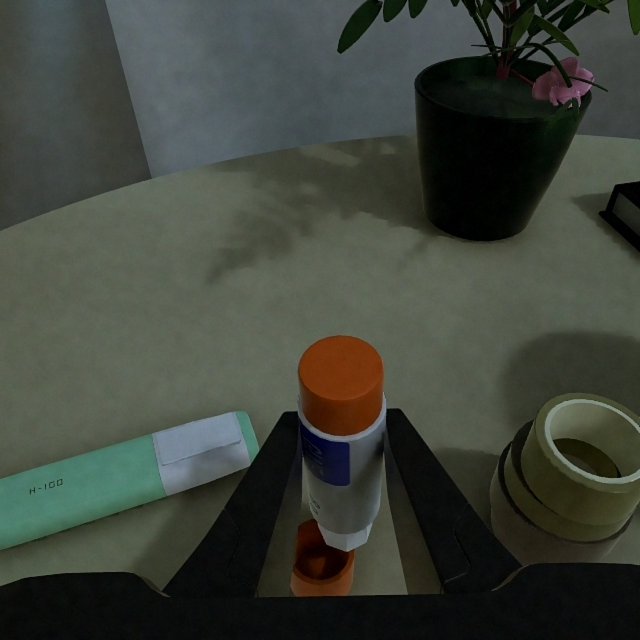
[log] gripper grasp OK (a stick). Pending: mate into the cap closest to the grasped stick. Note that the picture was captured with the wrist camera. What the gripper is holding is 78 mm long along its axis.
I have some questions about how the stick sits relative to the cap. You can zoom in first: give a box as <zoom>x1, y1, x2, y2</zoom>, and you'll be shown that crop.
<zoom>200, 380, 430, 610</zoom>
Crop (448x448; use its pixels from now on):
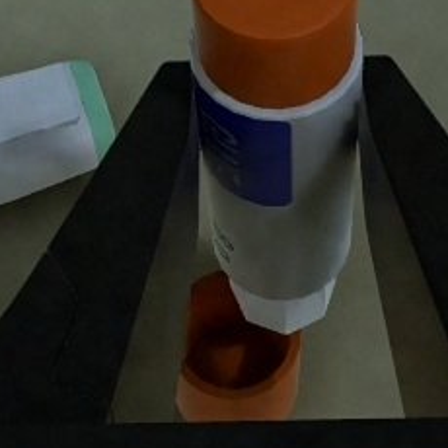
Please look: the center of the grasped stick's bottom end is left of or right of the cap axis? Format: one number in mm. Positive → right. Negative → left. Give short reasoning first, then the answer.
Bottom at (282, 281), cap at (234, 331)
Gap along the axis ≈ 5.8 mm
Pushed straight in, it lands at (282, 298)
Its miss has a component of 48.1 px right
Scale that way ≈ 6.21 px/mm
Offset = 48.1 / 6.21 = 7.7 mm
Final answer: +7.7
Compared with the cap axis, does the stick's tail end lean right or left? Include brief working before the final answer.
Bottom at (282, 281)
50 mm back along its center line: (277, 111)
If it were straight, that would be at (289, 92)
The difference has a component of 11.9 px left
At about 7.85 px/mm, that's 11.9 / 7.85 = 1.5 mm
Its tail end leans asin(1.5 / 50) = 2° that way, so its bottom points right
Final answer: left
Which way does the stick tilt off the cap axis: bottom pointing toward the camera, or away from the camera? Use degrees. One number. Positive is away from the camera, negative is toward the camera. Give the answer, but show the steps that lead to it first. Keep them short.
If it were straight, the stick would be seen about 27° from end-on
It's seen about 24° from end-on
Its tail end leans 27 - 24 = 3° toward the camera, so its bottom points away from the camera
Final answer: +3
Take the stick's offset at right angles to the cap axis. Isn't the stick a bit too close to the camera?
No
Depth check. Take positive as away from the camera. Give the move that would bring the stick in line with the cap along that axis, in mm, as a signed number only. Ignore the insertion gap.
-5.5
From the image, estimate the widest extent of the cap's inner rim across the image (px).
116 px
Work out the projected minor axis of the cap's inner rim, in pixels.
112 px
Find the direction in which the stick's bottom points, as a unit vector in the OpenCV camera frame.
[0.04, 0.69, 0.72]
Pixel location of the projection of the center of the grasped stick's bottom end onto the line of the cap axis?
(233, 314)
